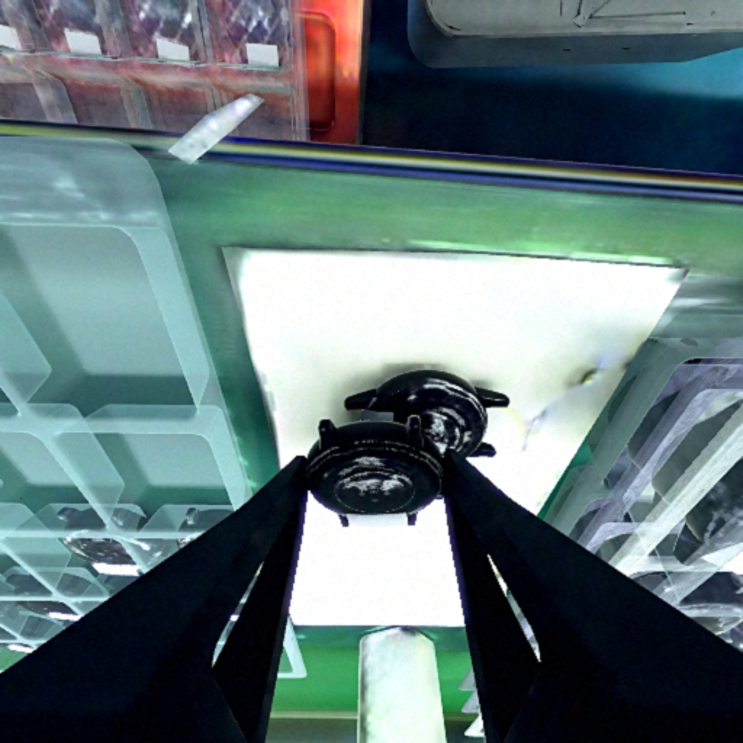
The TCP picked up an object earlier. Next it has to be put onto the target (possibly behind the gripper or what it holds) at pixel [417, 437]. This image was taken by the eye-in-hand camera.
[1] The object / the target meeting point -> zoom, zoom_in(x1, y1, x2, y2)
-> zoom_in(260, 310, 580, 630)
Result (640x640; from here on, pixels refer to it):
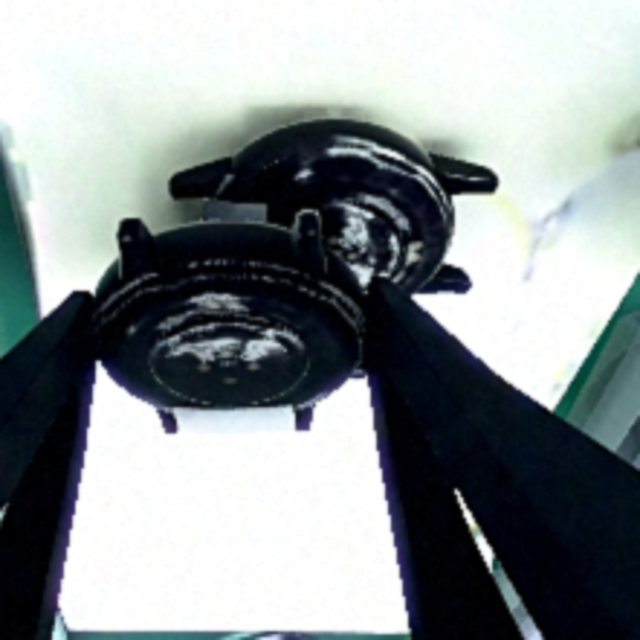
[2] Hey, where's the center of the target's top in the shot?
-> (315, 253)
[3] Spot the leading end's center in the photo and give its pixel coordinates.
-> (229, 301)
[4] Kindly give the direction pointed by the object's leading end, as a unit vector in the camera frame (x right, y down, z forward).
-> [0.01, -0.63, 0.77]
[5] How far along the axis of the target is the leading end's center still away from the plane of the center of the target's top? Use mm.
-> 6 mm
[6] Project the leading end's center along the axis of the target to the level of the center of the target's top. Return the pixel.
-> (229, 273)
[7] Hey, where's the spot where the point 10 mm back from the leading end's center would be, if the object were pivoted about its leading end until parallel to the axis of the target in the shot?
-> (229, 352)
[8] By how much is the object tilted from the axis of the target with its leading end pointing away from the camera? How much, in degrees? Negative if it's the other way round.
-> -5
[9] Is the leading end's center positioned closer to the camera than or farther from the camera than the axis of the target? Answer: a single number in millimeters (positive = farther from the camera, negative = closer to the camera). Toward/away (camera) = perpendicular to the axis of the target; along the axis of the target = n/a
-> 3
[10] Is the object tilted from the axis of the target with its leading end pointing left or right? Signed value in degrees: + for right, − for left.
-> 1
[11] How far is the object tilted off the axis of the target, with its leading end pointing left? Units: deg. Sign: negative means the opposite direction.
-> -1
